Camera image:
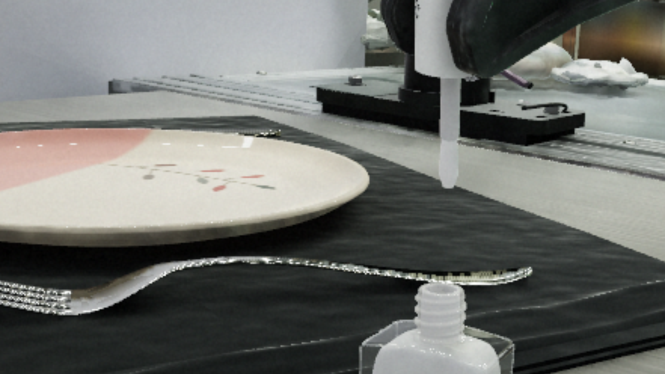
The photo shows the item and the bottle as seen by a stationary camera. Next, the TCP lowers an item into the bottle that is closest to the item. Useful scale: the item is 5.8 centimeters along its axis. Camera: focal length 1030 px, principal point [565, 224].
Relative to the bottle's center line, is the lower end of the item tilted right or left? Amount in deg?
1° right
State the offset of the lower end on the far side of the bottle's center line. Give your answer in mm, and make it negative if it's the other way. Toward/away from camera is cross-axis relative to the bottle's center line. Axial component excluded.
2.1
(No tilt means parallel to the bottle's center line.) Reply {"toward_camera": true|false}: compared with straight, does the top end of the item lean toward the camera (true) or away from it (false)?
{"toward_camera": true}
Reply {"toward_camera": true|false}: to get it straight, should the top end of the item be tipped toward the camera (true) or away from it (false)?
{"toward_camera": false}
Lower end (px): [448, 186]
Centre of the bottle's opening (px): [441, 288]
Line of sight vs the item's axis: 70°
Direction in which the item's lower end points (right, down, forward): [-0.06, 0.93, 0.36]
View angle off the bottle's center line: 72°
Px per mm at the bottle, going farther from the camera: 1.3
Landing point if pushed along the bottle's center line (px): [443, 285]
